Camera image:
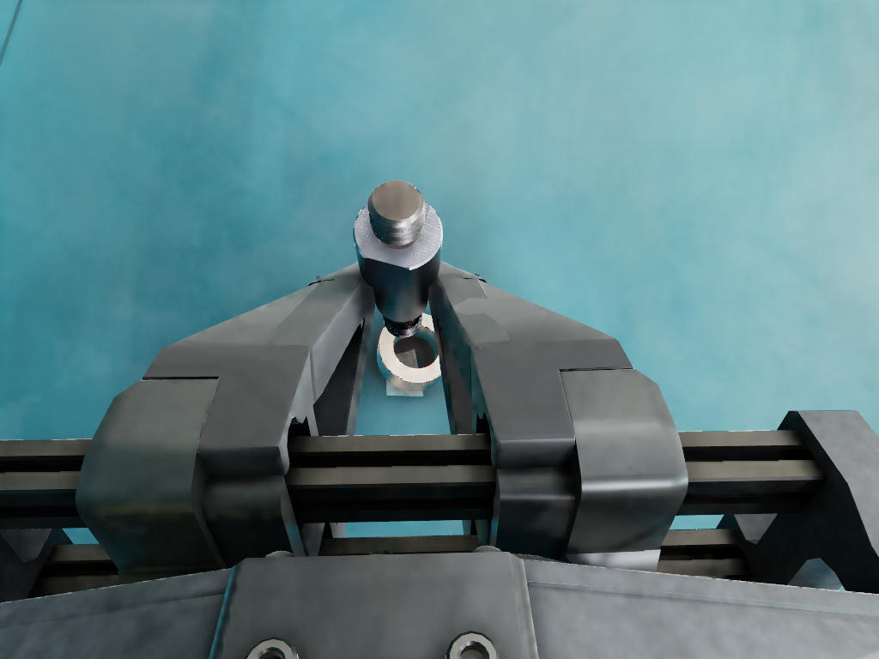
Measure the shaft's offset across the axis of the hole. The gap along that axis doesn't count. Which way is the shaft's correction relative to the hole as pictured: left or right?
Right
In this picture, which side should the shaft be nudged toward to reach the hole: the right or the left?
It should be nudged toward the right.
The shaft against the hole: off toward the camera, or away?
away
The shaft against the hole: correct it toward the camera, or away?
toward the camera
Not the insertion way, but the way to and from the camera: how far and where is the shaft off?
2 mm too far from the camera
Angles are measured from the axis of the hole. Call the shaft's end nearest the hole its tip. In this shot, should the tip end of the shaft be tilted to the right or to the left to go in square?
It should be tilted to the left.
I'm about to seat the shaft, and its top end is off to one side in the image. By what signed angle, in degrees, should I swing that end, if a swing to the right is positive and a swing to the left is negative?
6°
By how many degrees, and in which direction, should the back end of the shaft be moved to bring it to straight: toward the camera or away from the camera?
4°, away from the camera
